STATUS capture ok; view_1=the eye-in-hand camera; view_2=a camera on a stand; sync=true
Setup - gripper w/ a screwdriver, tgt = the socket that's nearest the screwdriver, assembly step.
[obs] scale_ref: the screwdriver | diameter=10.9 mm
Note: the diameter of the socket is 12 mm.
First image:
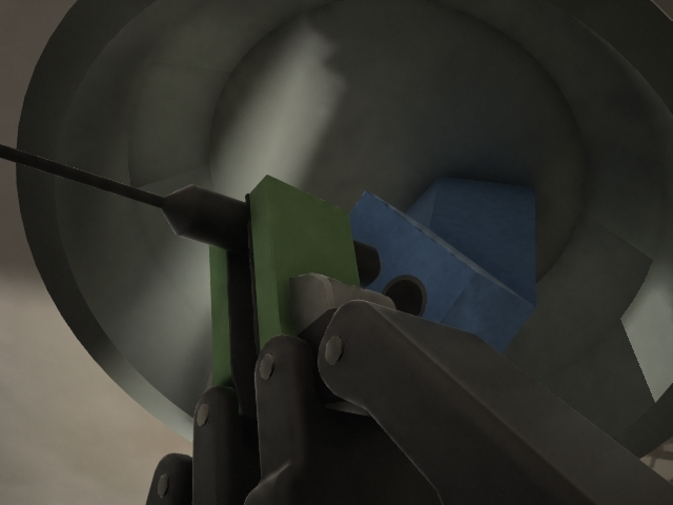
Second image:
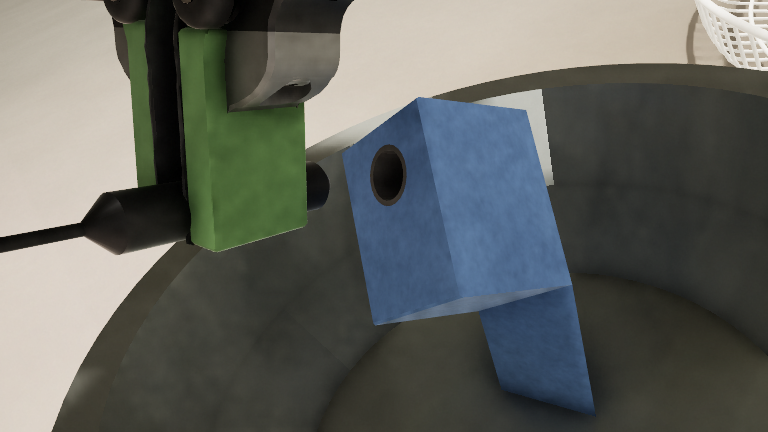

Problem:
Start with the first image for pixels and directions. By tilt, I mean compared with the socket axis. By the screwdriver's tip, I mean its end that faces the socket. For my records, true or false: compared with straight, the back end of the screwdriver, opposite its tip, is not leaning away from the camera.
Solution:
False

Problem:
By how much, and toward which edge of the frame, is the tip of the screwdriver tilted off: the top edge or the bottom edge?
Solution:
7° toward the top edge

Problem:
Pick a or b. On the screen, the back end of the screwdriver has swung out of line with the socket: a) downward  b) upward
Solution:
a

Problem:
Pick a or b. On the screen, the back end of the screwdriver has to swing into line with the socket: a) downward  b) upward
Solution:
b

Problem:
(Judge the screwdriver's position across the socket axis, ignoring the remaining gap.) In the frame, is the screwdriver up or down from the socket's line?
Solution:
It's up from the line in the frame.
